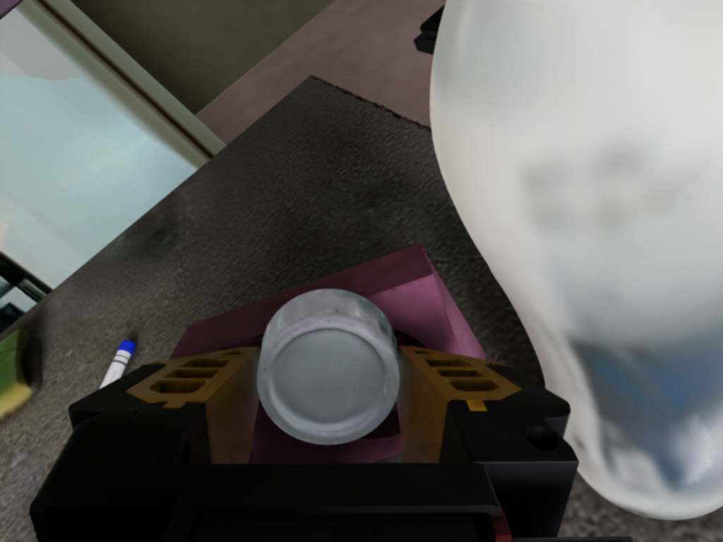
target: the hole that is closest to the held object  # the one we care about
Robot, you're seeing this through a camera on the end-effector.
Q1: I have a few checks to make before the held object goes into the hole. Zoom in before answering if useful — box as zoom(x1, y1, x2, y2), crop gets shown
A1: zoom(70, 100, 480, 510)
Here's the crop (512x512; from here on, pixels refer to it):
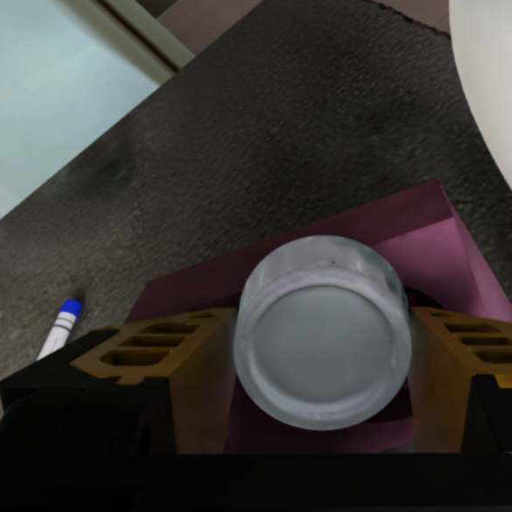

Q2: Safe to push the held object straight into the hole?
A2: Not yet. Tilt the held object's rear end 8 degrees to the far side, pivoting on its leading end. Move the held object 14.5 mm right and 19.5 mm to the far side. Then guide it straight in.

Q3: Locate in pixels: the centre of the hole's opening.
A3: [377, 356]

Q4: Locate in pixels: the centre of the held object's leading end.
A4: [324, 314]

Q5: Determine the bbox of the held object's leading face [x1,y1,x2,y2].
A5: [239, 234, 408, 390]

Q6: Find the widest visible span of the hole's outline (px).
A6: 168

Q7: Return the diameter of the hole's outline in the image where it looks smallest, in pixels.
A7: 139

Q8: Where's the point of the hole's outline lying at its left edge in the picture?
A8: [292, 360]

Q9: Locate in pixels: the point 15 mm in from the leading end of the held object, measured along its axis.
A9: [323, 339]

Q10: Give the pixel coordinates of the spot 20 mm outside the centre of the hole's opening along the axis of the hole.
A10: [381, 401]

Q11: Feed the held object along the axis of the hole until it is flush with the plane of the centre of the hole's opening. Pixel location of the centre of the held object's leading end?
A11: [324, 301]
